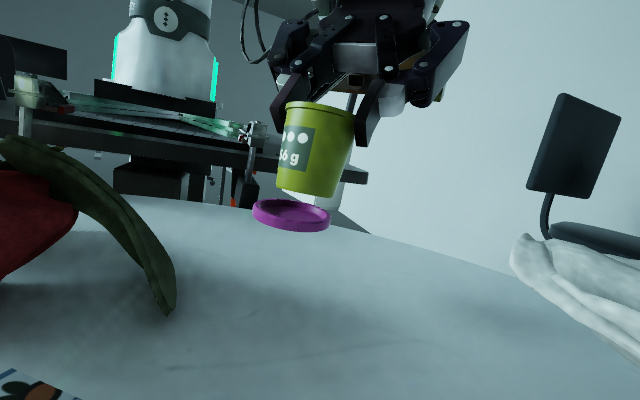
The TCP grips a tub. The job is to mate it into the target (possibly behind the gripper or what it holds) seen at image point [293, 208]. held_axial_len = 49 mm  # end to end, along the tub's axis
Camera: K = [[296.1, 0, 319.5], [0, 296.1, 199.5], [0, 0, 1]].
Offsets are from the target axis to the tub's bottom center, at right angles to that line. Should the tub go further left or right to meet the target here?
left

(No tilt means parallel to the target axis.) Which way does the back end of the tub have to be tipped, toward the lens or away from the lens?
Toward the lens

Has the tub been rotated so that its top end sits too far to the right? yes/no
yes

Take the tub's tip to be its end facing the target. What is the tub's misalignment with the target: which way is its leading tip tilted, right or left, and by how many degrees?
Left, 1.6 degrees
